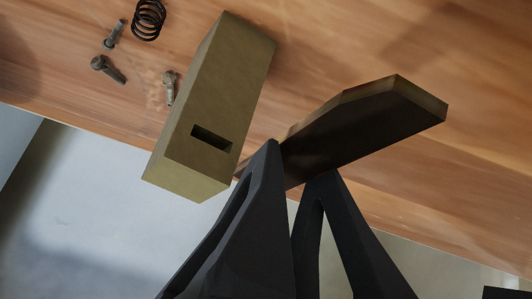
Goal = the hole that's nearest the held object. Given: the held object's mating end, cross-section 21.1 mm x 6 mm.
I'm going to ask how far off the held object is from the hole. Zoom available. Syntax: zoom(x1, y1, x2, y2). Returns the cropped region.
zoom(140, 50, 380, 290)
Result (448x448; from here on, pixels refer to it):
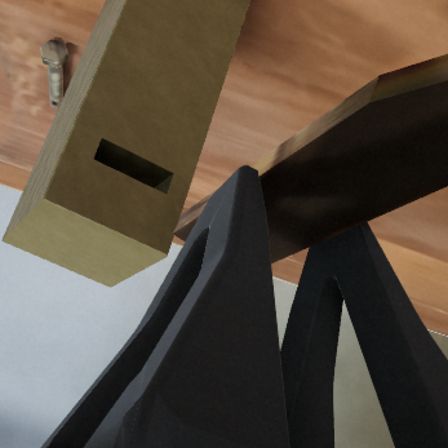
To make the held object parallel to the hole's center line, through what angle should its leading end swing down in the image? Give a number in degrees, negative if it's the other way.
-1
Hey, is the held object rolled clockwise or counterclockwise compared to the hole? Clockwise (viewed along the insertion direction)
clockwise
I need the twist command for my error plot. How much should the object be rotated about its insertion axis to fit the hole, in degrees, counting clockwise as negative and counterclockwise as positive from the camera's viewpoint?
7°
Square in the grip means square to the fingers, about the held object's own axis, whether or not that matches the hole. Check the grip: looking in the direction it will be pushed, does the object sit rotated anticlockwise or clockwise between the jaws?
It sits rotated clockwise between the jaws.
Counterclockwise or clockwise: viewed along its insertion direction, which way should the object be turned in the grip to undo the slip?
It should be turned counterclockwise in the grip.
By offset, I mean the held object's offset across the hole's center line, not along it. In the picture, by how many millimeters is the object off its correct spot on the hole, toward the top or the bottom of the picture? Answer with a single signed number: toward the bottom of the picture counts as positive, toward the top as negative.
+24 mm
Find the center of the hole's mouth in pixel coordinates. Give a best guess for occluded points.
(134, 166)
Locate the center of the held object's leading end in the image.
(211, 245)
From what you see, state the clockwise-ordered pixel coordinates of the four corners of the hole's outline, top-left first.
(101, 137), (173, 173), (166, 194), (93, 159)
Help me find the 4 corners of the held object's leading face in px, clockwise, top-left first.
(181, 214), (249, 256), (241, 277), (171, 234)
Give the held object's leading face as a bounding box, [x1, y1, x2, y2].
[171, 214, 249, 277]
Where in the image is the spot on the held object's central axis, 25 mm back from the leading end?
(262, 218)
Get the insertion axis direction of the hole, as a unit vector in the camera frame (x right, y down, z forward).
[-0.48, 0.29, 0.83]
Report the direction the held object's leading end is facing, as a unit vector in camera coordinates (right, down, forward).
[-0.47, 0.31, 0.83]
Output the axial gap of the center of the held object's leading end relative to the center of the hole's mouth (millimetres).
18
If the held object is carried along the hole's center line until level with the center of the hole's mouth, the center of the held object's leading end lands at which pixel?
(180, 261)
